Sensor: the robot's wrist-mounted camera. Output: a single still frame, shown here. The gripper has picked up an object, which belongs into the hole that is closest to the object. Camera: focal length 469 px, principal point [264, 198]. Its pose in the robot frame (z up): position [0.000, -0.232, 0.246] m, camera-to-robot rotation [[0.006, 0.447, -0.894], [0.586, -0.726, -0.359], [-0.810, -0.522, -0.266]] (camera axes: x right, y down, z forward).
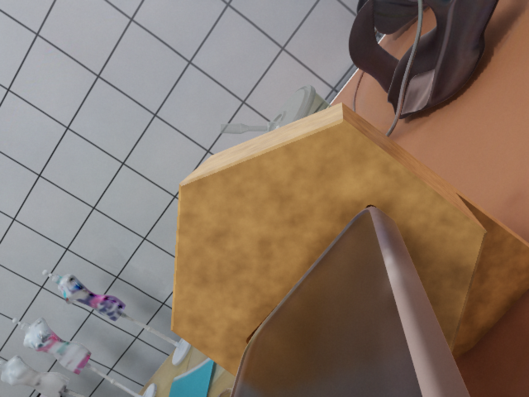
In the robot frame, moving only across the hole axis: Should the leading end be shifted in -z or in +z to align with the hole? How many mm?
2.1 mm -z
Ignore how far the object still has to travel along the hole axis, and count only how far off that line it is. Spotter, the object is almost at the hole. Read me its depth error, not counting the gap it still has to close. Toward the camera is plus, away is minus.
+3.8 mm
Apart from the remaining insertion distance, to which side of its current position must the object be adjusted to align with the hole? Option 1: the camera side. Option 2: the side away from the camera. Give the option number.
2
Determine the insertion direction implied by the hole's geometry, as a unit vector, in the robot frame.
[-0.98, -0.03, -0.21]
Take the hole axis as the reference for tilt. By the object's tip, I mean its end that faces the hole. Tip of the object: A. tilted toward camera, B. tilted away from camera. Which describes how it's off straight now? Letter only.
B
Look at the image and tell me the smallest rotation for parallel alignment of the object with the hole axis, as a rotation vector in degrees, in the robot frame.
[0, 0, -2]
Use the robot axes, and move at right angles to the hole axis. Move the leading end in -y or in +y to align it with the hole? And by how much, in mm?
3.2 mm -y
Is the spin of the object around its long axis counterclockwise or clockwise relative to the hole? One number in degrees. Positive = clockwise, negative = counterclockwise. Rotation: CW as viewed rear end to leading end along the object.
-1
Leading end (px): [315, 281]
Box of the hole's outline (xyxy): [244, 202, 396, 358]
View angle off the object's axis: 26 degrees
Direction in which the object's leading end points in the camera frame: [0.13, -0.27, 0.95]
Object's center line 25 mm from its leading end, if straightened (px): [311, 316]
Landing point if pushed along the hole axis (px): [315, 277]
